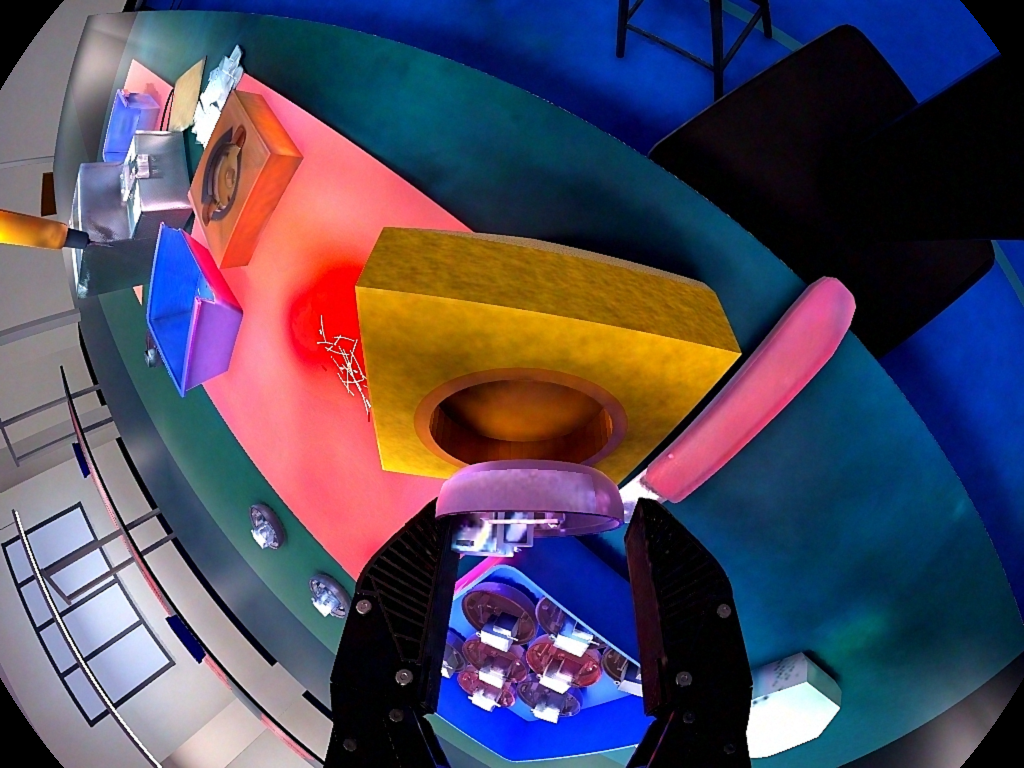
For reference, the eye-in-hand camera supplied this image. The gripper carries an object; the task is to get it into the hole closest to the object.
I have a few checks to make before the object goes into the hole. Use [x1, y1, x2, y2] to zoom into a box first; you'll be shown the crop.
[330, 290, 680, 640]
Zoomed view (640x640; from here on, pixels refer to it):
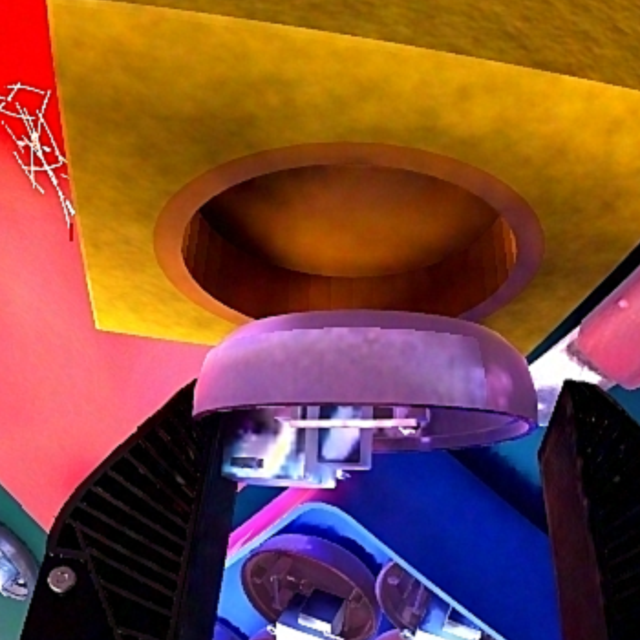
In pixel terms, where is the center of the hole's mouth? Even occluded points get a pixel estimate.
(348, 266)
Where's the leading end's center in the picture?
(366, 350)
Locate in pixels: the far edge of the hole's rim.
(349, 335)
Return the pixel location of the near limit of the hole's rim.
(347, 163)
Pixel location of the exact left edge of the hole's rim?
(183, 263)
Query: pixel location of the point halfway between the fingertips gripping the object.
(366, 393)
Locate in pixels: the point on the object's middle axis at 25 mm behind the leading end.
(363, 479)
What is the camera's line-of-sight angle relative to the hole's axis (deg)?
60 deg
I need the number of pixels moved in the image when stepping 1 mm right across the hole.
5.2
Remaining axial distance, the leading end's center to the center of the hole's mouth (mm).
15 mm
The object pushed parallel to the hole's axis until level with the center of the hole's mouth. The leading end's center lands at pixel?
(367, 284)
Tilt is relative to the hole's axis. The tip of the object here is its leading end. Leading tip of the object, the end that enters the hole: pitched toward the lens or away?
Toward the lens
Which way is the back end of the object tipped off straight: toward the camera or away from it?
The back end is tipped away from the camera.
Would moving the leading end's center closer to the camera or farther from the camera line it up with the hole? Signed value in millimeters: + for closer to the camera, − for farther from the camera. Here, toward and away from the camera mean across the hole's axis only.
7
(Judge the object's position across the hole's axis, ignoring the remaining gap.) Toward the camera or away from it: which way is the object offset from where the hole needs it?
Away
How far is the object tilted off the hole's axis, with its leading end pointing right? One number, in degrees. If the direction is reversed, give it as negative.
1
